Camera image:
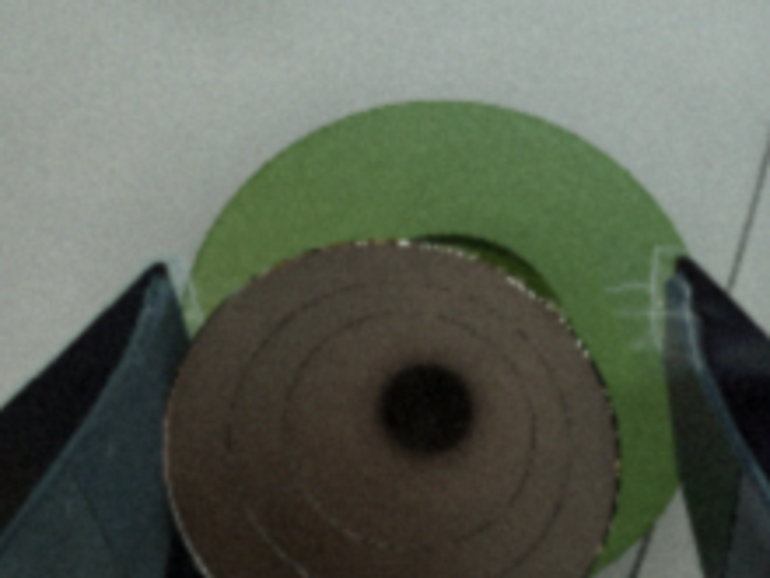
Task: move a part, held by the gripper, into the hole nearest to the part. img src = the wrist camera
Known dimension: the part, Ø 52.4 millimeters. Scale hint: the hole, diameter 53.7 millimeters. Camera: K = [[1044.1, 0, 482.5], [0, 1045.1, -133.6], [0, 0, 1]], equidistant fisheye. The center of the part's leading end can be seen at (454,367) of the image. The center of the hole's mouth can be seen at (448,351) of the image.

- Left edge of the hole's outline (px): (324,346)
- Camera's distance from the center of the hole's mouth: 23.3 cm
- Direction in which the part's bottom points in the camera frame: [0.02, 0.39, 0.92]
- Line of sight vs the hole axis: 7.7°
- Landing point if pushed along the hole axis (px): (451,370)

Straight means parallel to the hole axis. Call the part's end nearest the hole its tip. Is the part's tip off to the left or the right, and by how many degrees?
The right, 6.8°

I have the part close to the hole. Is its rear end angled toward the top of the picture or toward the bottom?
Bottom

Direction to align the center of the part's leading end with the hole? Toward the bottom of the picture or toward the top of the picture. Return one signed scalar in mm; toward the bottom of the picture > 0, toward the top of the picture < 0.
-4.4
